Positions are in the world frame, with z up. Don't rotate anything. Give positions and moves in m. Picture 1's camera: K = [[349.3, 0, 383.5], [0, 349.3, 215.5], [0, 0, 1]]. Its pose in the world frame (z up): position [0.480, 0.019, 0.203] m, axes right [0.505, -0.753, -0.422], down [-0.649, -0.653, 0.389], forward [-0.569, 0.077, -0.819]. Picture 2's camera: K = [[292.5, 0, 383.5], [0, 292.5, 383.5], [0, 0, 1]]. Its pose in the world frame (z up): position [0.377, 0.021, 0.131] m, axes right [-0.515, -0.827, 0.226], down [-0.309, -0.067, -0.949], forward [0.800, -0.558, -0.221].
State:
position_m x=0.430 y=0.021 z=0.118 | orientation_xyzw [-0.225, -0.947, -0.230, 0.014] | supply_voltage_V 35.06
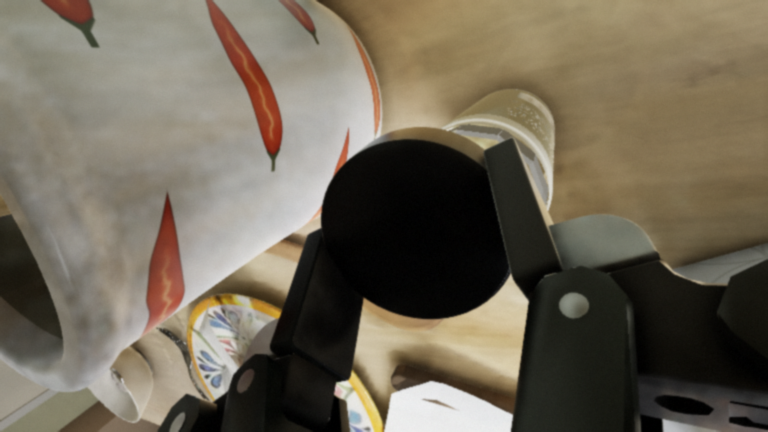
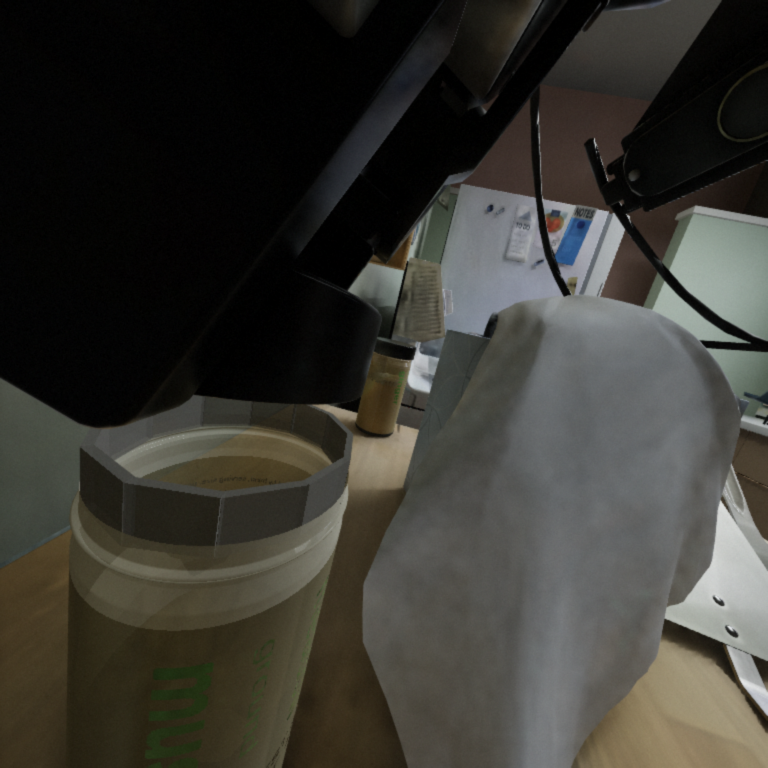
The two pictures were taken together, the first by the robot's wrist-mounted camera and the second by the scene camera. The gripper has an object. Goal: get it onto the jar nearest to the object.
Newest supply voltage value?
35.06 V
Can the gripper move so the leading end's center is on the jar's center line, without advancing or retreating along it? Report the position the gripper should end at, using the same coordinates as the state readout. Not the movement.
x=0.435 y=0.014 z=0.118
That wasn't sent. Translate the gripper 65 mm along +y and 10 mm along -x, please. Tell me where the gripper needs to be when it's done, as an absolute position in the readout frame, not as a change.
x=0.420 y=0.086 z=0.118
